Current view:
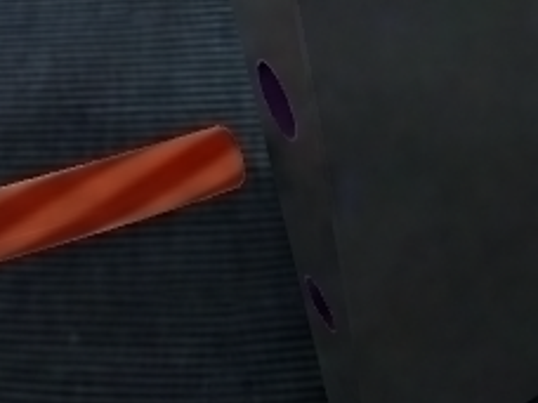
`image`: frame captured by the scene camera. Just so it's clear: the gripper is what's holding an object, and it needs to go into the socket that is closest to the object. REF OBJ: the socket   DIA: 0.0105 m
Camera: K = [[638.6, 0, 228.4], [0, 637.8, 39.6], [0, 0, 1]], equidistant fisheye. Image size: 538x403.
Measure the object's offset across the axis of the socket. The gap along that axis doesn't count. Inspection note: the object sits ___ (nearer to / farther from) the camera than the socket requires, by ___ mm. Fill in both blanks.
Farther from, 5.1 mm

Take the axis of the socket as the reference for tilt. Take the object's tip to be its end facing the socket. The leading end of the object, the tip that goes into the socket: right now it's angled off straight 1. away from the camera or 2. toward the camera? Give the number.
1

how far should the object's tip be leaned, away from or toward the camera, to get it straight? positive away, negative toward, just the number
-12°

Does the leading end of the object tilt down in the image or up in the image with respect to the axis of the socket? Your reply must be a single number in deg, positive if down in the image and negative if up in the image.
5

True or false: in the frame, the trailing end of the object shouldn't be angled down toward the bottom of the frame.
False
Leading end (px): [230, 156]
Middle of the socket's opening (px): [276, 100]
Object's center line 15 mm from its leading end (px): [122, 189]
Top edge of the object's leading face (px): [220, 125]
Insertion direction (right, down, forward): [0.91, -0.35, 0.22]
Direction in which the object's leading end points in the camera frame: [0.89, -0.22, 0.40]
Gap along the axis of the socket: 7.4 mm
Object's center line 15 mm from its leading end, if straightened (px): [124, 199]
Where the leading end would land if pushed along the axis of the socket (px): [280, 134]
